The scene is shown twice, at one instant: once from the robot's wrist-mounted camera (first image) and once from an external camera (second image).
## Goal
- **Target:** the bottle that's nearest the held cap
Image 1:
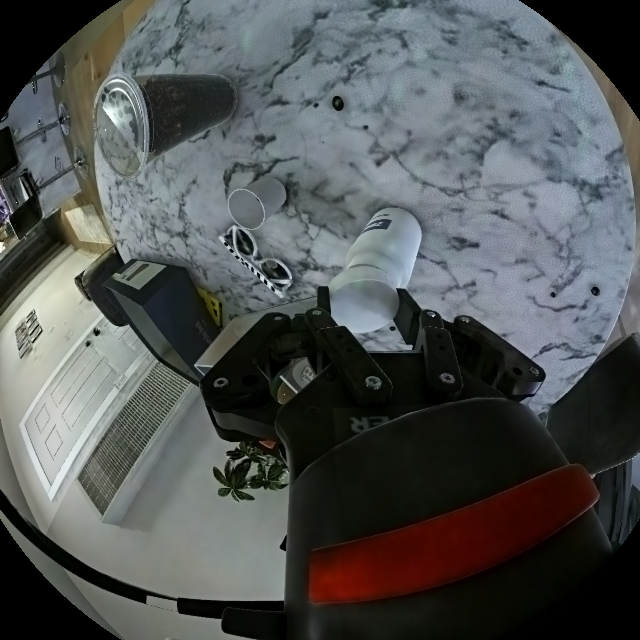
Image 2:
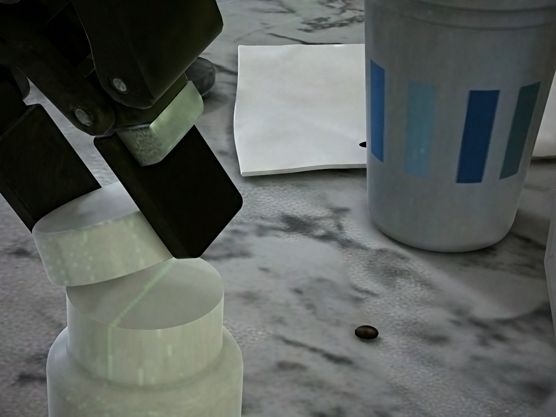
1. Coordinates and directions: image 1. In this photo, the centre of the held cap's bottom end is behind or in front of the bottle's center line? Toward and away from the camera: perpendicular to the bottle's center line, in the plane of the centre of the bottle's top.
In front

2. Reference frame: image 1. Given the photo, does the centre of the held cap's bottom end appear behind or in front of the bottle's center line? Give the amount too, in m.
0.0034 m in front

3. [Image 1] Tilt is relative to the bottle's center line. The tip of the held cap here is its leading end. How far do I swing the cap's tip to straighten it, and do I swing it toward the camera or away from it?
8.7°, toward the camera

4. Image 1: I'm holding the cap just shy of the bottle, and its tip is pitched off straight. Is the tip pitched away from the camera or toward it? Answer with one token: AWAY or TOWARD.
AWAY

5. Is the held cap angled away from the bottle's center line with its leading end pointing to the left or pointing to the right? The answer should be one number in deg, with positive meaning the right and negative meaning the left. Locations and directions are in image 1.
-23.7

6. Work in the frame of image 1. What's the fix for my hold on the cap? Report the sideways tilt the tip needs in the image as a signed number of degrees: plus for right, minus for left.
23.7°
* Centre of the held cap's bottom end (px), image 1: (361, 295)
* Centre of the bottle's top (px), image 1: (368, 287)
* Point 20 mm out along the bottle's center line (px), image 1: (359, 306)
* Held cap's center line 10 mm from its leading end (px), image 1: (363, 305)
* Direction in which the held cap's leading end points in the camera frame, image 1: [0.00, -0.72, 0.69]
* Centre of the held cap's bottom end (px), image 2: (138, 247)
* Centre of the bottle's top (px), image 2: (145, 285)
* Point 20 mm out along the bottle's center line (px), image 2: (145, 217)
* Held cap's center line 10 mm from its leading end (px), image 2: (125, 210)
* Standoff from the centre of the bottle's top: 0.0135 m
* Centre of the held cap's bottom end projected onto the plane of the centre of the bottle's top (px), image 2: (138, 293)
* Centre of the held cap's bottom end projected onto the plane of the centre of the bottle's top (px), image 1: (367, 283)

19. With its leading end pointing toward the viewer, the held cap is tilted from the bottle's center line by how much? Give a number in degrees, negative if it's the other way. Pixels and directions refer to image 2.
16.8

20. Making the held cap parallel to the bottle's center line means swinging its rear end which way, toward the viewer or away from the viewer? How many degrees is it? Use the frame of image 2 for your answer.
16.8° toward
